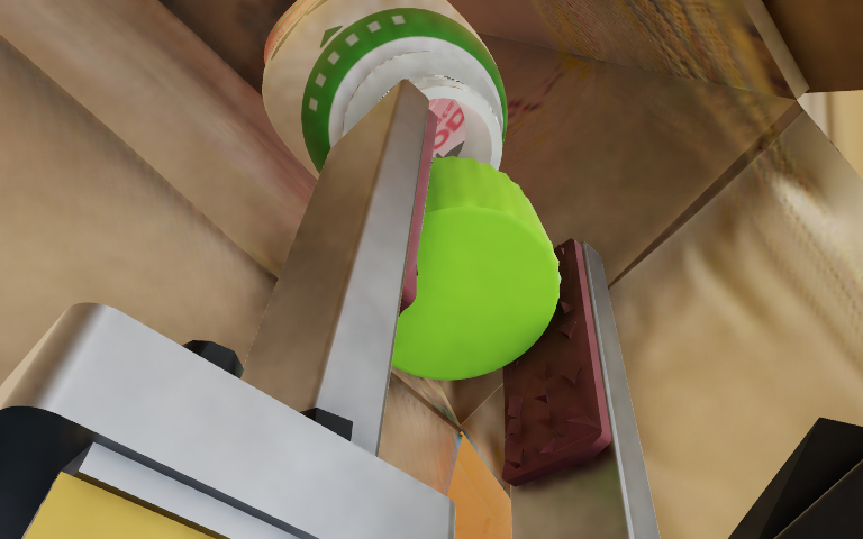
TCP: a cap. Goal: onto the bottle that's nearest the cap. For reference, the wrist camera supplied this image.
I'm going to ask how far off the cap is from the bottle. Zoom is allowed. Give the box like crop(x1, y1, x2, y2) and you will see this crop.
crop(160, 0, 620, 460)
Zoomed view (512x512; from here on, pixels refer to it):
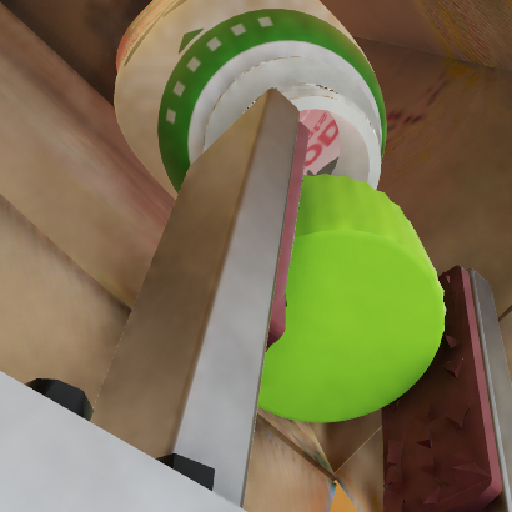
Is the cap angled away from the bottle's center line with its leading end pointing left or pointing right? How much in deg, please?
Right, 6 degrees
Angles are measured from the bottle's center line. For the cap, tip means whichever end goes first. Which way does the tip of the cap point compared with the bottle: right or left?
Right
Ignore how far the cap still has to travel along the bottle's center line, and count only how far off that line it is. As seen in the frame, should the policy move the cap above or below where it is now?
Above
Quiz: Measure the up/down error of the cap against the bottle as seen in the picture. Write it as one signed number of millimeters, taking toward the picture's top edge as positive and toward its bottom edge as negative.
-9.9 mm
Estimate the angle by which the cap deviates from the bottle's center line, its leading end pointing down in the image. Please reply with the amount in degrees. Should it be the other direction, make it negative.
-7
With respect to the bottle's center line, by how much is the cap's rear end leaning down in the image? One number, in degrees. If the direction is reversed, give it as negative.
7
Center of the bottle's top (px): (312, 170)
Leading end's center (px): (315, 274)
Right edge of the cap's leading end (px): (419, 270)
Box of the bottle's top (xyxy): [241, 96, 380, 237]
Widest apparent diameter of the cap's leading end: 213 px
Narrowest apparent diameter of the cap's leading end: 184 px
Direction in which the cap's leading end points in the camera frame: [-0.12, -0.51, 0.85]
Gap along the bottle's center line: 23.3 mm
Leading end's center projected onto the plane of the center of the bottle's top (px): (284, 226)
